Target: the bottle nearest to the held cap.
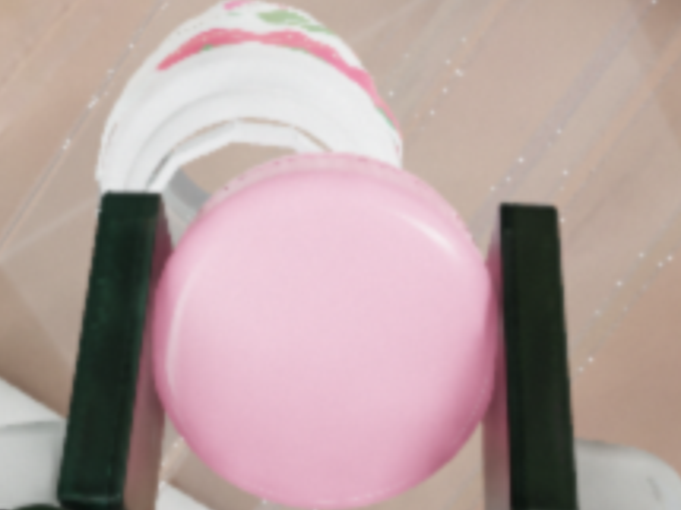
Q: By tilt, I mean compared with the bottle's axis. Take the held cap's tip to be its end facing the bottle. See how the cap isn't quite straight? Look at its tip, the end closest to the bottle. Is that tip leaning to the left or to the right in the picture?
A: Right

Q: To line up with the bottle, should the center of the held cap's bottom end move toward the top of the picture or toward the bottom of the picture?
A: Up

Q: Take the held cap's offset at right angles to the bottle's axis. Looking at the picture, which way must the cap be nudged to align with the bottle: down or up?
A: Up

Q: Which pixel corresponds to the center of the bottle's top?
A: x=252, y=252

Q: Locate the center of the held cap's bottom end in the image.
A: x=326, y=313

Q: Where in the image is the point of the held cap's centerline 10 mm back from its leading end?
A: x=325, y=336

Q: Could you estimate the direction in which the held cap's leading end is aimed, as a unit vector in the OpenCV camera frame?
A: [0.03, -0.26, 0.97]

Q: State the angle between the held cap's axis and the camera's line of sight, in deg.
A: 15

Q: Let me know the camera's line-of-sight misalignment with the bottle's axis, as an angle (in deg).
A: 12

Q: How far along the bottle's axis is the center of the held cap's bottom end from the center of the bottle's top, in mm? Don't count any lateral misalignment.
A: Unclear when looking along the axis: roughly 16 to 34 mm. A side view would help.

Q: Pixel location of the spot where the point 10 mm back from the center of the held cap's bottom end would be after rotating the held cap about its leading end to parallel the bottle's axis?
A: x=331, y=336

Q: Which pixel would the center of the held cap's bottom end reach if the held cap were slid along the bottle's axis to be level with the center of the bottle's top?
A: x=316, y=268

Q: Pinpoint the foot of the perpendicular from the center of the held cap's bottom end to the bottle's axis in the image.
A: x=252, y=294
